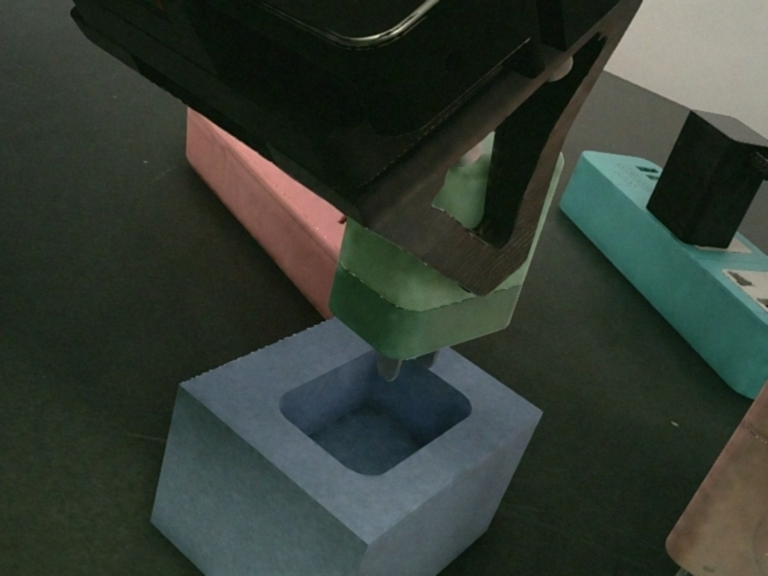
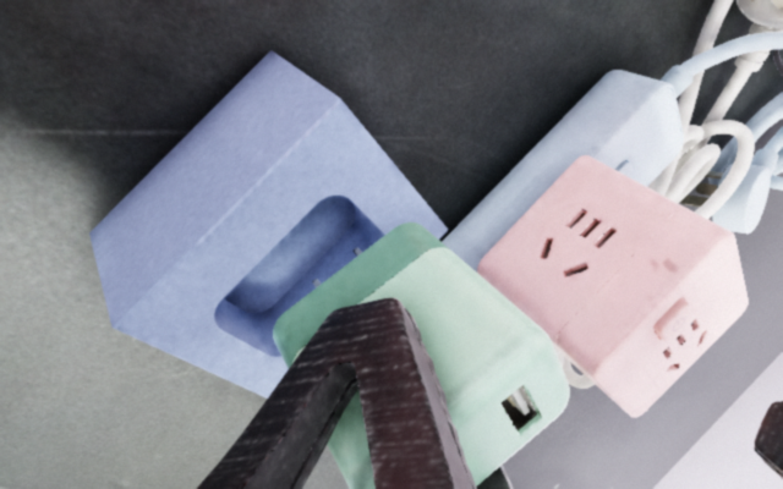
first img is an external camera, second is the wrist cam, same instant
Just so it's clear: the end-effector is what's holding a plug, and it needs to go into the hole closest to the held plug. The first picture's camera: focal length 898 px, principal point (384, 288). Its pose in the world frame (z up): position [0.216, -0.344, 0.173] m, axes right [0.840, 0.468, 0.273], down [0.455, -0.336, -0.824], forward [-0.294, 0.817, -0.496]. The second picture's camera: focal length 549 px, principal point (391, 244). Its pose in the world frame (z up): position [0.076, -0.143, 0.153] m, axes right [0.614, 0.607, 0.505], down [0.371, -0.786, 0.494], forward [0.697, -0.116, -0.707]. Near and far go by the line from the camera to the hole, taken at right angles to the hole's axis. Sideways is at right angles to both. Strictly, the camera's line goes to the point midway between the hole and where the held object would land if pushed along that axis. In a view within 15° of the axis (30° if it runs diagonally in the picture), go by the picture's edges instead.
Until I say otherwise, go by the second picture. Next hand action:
Tilt the plug's tail end 3.6 degrees to the far side, pivoting on its leading end. Roll it 9.9 degrees counterclockwise, as seen from its tail end. Move the plug 8 mm left and 3 mm to the far side. Then slide it straight in.
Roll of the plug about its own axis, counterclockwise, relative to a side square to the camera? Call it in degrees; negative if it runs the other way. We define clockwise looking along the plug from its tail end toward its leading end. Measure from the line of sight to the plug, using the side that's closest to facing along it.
-0.9
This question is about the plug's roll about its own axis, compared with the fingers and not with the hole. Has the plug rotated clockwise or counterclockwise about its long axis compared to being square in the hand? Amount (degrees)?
clockwise, 1.9 degrees
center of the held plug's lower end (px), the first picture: (404, 371)
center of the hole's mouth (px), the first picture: (379, 405)
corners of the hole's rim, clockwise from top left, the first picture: (266, 402), (389, 341), (482, 407), (367, 484)
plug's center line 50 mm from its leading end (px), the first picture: (458, 181)
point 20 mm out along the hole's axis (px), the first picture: (403, 337)
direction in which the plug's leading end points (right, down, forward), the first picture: [-0.22, 0.85, 0.47]
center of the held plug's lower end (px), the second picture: (337, 268)
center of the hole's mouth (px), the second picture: (307, 280)
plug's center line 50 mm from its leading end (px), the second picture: (444, 403)
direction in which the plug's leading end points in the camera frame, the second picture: [-0.47, -0.47, 0.75]
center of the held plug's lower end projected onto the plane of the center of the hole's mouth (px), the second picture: (327, 256)
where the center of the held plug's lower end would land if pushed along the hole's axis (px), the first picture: (397, 390)
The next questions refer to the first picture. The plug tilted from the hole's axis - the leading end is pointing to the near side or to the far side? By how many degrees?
near side, 1.3 degrees
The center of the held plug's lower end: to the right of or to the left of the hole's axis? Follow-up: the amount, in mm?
right, 3 mm
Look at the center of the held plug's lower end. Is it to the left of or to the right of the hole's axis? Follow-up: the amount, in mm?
right, 3 mm
